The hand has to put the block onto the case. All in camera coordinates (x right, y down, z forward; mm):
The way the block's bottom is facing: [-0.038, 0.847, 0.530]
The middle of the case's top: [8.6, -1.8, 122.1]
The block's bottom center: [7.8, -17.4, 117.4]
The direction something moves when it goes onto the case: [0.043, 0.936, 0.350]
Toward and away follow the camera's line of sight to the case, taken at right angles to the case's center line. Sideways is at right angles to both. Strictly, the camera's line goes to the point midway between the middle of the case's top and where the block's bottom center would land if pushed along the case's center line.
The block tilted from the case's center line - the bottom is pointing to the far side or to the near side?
far side
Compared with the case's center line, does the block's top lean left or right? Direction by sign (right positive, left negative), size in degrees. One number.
+5
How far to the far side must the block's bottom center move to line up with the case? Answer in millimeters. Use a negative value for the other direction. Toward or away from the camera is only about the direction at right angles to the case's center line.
-1.0
